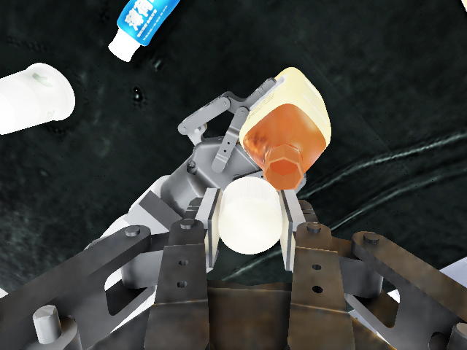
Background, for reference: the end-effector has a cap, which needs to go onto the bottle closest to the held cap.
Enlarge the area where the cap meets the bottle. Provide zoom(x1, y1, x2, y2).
zoom(190, 110, 360, 280)
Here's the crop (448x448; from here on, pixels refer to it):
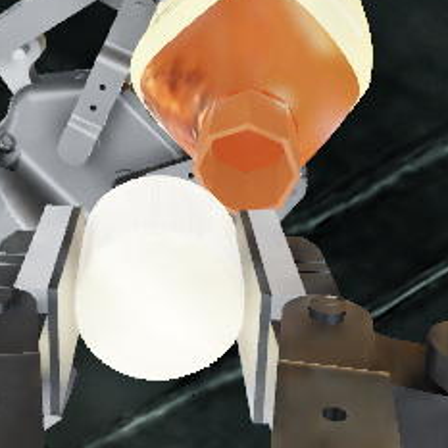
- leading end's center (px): (161, 245)
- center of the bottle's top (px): (245, 172)
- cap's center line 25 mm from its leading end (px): (159, 310)
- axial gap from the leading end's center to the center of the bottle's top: 31 mm
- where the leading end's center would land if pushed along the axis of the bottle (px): (177, 175)
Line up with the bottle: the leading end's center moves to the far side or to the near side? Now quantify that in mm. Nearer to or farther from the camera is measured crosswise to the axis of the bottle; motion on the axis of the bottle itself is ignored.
near side, 3 mm
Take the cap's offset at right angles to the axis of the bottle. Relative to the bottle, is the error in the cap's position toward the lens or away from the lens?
Away from the lens
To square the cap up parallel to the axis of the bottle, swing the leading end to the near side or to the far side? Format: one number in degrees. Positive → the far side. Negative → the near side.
-6
